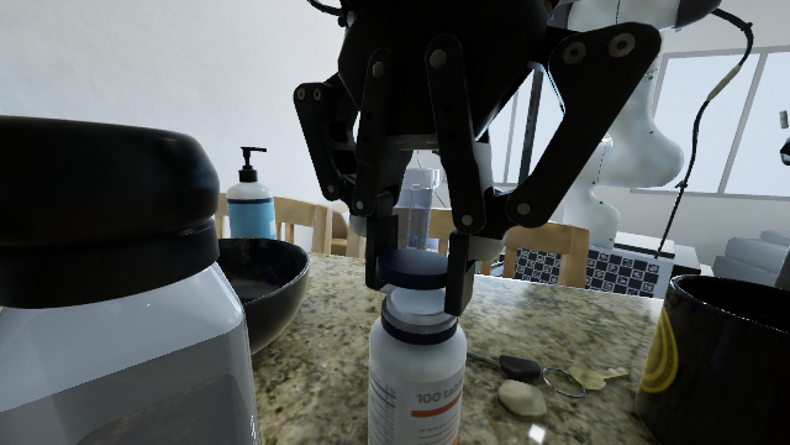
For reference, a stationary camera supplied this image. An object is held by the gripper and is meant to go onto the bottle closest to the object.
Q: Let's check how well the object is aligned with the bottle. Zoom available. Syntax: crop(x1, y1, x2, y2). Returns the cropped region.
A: crop(340, 190, 490, 340)
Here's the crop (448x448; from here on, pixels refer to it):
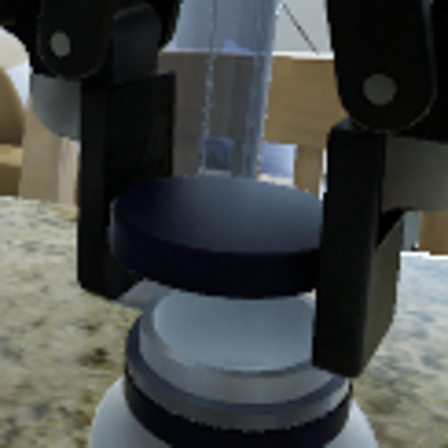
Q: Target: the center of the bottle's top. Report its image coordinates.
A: [239, 320]
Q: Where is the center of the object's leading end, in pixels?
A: [226, 246]
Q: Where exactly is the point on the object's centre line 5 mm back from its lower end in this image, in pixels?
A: [228, 217]
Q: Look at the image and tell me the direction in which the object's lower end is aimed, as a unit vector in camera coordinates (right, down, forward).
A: [-0.06, 0.98, 0.19]
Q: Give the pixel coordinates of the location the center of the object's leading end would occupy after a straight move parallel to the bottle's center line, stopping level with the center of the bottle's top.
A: [222, 319]
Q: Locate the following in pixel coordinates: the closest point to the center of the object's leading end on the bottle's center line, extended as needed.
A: [243, 248]
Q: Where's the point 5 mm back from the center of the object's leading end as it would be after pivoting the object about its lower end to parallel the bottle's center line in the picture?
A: [228, 218]
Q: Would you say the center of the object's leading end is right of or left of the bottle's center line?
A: left
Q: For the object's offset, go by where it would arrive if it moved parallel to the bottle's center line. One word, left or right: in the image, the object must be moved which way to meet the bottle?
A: right
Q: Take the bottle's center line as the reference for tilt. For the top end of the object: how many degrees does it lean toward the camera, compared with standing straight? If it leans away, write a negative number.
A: -2.1°
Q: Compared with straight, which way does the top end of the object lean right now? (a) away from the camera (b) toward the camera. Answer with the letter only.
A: a
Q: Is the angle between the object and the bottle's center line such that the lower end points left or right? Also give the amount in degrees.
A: left, 1.1°
